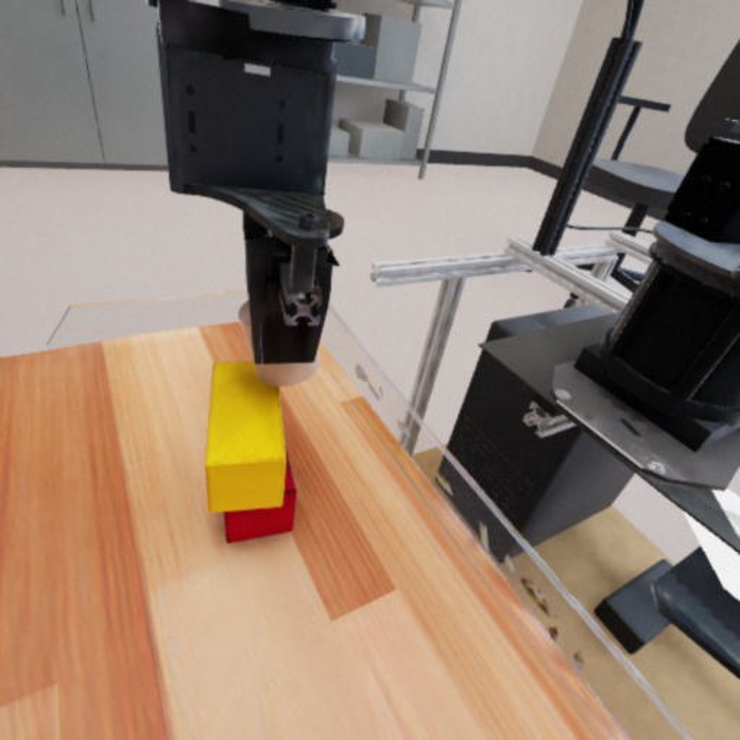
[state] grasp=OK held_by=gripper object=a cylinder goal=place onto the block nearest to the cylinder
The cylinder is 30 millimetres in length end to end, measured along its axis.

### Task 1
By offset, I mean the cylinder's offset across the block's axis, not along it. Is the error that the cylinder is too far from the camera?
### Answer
Yes
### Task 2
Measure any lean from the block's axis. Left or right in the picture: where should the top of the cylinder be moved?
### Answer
Right
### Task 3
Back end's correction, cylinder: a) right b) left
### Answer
a
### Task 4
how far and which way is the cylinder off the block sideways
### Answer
17 mm right
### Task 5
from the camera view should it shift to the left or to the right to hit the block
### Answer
to the left
